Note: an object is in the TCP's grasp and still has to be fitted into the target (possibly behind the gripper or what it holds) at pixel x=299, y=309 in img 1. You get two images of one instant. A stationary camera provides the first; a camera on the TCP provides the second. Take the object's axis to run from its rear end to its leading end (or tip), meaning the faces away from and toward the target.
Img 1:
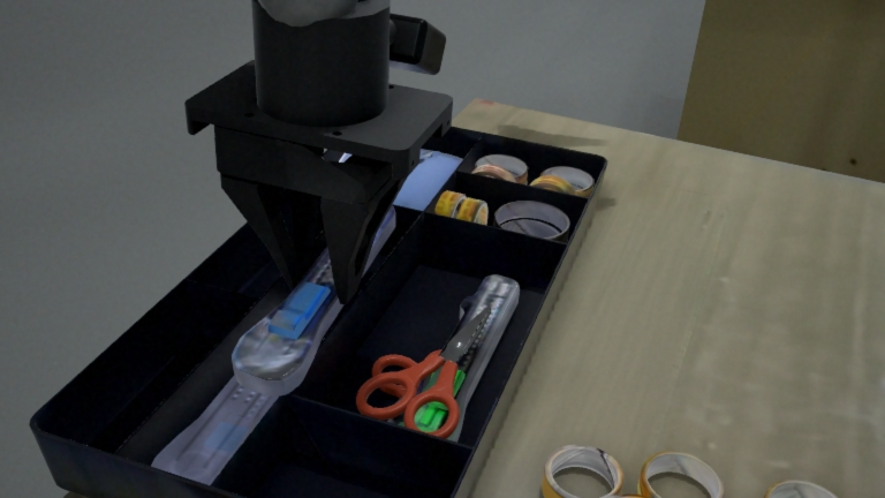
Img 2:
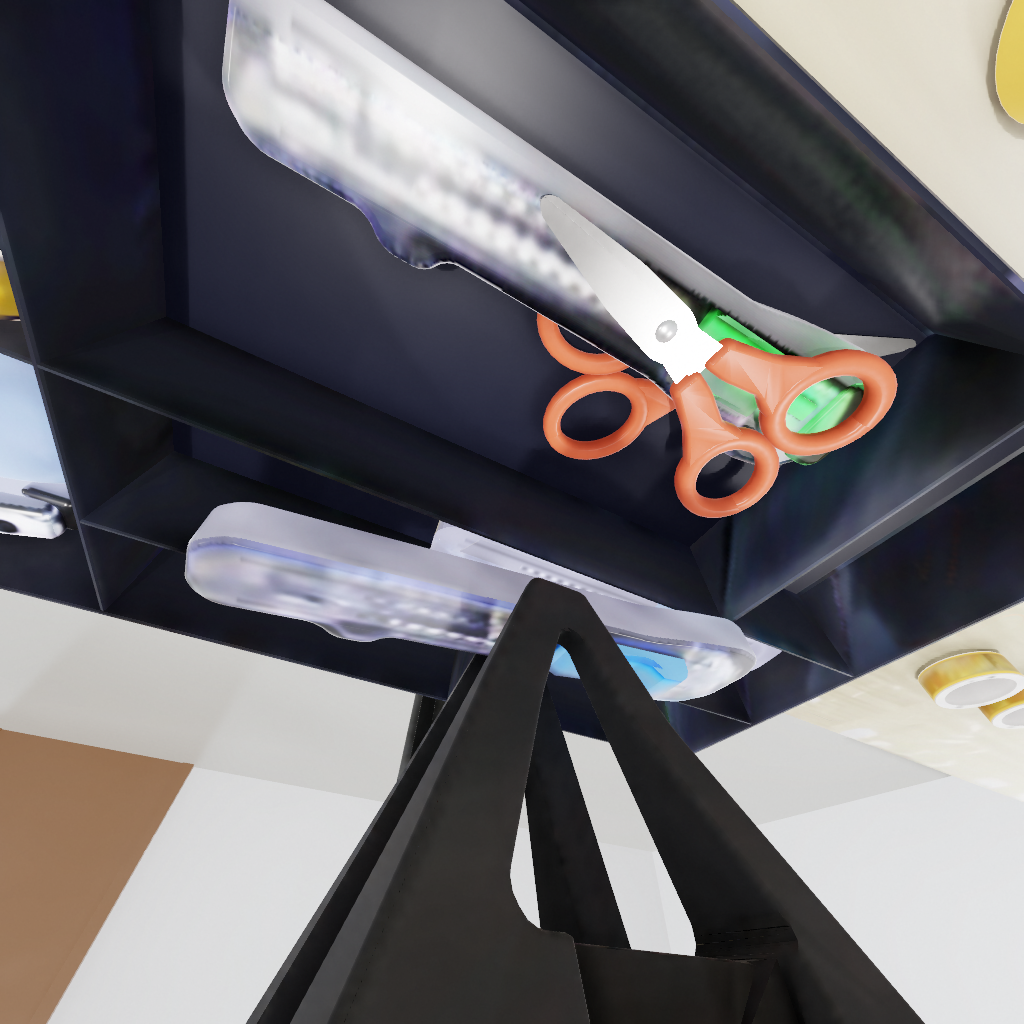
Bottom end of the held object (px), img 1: (320, 291)
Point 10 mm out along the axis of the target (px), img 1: (298, 293)
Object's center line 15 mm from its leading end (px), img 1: (319, 268)
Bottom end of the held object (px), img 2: (517, 612)
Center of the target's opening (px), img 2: (526, 610)
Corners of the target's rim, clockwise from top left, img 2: (39, 367), (851, 675), (751, 722), (80, 520)
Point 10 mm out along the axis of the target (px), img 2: (526, 639)
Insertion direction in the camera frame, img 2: [0.03, -0.64, 0.77]
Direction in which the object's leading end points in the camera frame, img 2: [-0.07, -0.66, 0.75]
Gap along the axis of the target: 9 mm
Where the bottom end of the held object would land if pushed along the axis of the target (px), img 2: (517, 586)
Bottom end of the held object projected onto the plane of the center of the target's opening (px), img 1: (321, 305)
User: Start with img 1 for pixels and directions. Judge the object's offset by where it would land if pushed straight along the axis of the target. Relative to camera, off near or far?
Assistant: Far
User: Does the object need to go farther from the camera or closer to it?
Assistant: Closer to the camera, by 3 mm.
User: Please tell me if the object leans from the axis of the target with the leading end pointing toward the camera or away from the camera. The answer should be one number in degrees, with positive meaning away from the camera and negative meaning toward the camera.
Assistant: 5
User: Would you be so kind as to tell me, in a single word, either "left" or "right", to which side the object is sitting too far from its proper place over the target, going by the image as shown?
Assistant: right
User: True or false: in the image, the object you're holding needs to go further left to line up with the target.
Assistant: True
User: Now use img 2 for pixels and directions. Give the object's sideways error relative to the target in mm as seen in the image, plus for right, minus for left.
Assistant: -3 mm
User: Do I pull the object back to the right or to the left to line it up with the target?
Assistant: right
